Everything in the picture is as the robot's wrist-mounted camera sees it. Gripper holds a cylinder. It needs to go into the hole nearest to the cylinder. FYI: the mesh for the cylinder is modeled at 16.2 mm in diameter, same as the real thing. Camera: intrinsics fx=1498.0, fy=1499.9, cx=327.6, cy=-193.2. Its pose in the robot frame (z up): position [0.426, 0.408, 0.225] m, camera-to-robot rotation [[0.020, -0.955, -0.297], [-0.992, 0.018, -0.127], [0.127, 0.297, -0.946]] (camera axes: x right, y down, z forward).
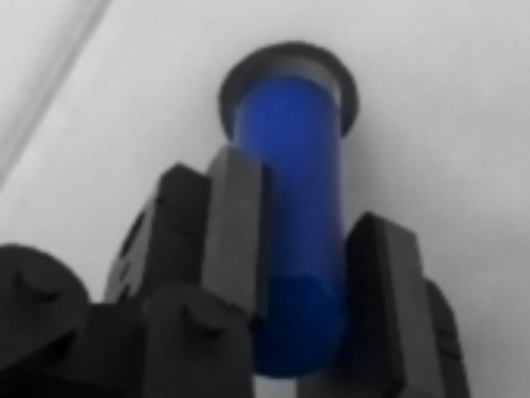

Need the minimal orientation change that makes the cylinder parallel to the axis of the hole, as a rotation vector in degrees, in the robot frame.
[7, 2, 0]
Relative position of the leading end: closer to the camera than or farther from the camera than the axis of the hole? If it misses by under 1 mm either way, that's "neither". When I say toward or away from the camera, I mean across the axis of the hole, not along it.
neither
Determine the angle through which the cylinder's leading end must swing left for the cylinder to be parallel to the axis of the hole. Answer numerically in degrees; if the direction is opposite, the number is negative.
+7
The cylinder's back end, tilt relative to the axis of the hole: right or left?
Left
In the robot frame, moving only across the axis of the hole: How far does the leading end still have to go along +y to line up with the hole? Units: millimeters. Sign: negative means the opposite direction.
-0.3
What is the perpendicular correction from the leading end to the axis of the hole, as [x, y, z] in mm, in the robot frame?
[0.5, -0.3, 0.0]
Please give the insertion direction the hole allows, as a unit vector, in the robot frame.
[0.00, 0.00, -1.00]
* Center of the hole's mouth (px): (287,105)
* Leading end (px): (287,120)
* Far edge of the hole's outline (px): (297,152)
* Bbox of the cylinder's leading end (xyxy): [235, 73, 340, 166]
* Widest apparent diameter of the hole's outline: 110 px
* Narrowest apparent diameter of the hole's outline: 97 px
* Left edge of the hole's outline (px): (233,117)
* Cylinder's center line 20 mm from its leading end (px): (285,194)
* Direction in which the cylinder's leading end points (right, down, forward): [-0.01, -0.33, 0.94]
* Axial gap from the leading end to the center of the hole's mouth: 4.0 mm
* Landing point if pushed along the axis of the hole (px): (285,108)
